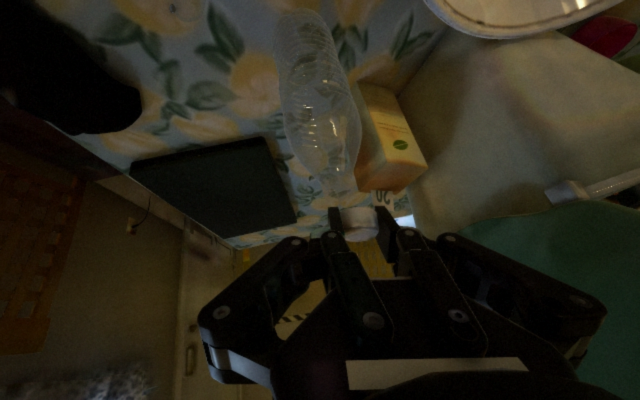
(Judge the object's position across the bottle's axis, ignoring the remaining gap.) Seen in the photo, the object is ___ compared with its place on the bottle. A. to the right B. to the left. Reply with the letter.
A

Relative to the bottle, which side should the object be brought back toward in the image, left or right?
Left

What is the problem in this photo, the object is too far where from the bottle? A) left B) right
B

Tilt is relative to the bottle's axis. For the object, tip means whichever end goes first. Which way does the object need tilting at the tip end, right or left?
Left

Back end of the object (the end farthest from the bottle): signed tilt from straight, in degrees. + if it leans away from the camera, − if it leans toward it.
-5°
